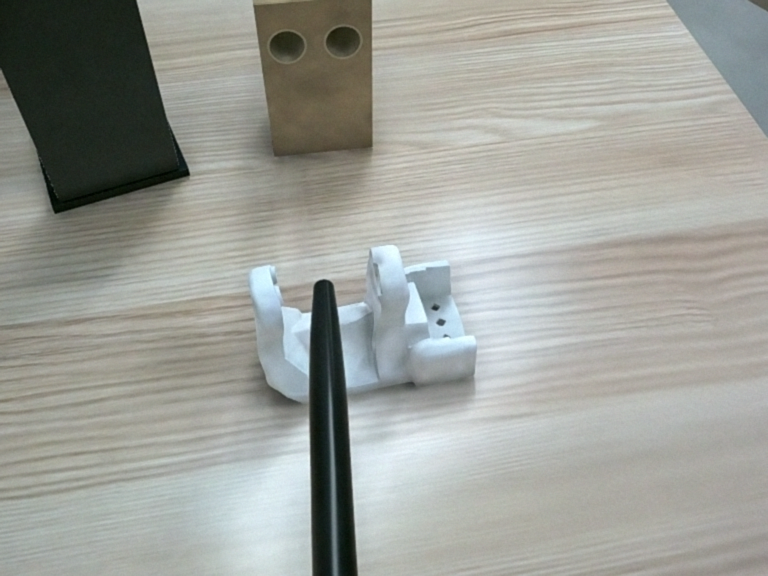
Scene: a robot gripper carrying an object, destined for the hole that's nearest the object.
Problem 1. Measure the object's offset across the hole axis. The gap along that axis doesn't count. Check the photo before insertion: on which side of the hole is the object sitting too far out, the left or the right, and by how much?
The right, 2.0 mm
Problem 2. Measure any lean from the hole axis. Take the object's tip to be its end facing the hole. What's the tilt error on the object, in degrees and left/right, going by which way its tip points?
4° right
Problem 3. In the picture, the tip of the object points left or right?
right
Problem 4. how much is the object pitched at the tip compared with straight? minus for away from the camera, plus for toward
-7°
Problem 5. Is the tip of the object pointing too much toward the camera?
No
